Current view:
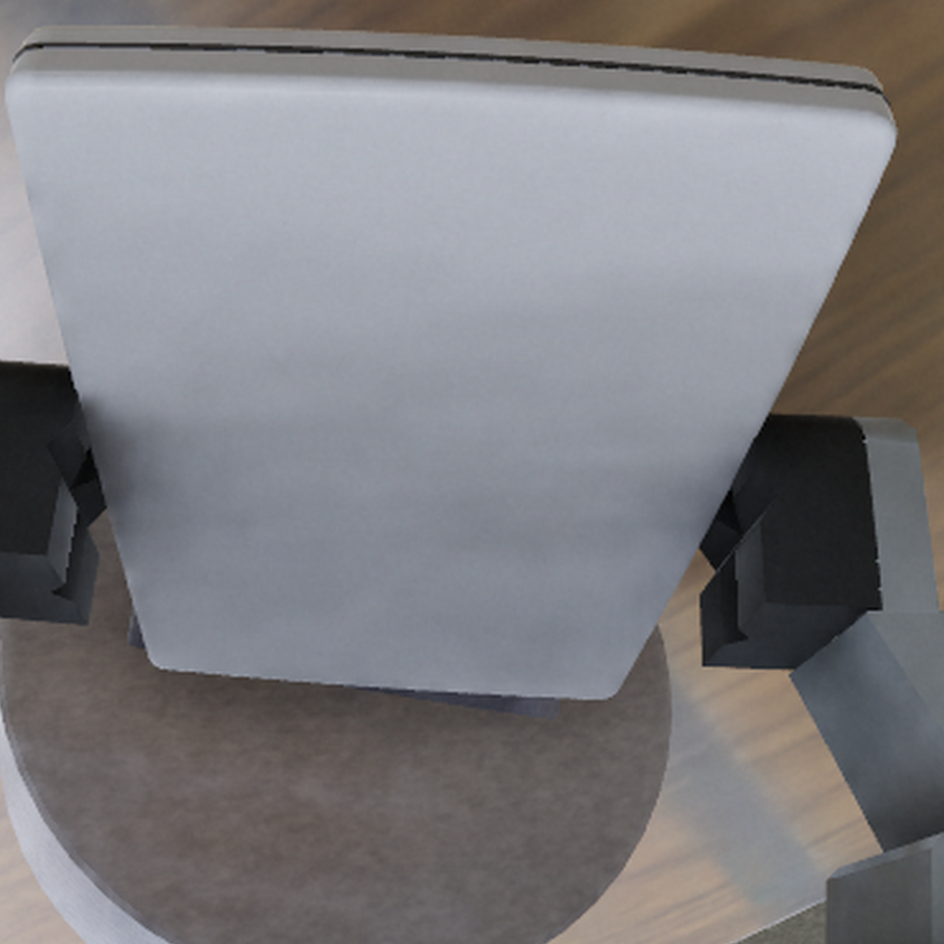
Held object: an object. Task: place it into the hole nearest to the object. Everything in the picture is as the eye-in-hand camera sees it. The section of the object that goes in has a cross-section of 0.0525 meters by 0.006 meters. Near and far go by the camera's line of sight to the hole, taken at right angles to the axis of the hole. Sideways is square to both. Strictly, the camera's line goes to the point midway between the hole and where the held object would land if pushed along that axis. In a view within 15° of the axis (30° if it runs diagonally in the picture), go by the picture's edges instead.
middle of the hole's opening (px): (352, 648)
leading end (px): (380, 668)
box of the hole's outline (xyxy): [125, 568, 560, 720]
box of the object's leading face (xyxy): [150, 624, 604, 706]
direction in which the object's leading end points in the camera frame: [-0.03, 0.64, 0.77]
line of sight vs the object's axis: 25°
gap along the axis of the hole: 22.0 mm
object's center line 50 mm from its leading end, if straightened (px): (535, 409)
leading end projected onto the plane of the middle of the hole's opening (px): (337, 737)

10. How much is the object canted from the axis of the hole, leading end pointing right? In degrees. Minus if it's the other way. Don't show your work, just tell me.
9

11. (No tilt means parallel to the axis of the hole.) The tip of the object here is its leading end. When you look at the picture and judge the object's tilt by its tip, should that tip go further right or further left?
The tip should go further left.

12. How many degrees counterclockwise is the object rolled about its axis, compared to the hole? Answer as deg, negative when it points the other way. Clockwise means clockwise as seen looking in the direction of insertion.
1

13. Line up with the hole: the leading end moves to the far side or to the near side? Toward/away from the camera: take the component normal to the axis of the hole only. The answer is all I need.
far side

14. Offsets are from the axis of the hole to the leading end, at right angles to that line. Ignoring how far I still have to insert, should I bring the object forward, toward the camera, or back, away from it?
I should bring it back.
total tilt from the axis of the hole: 10°
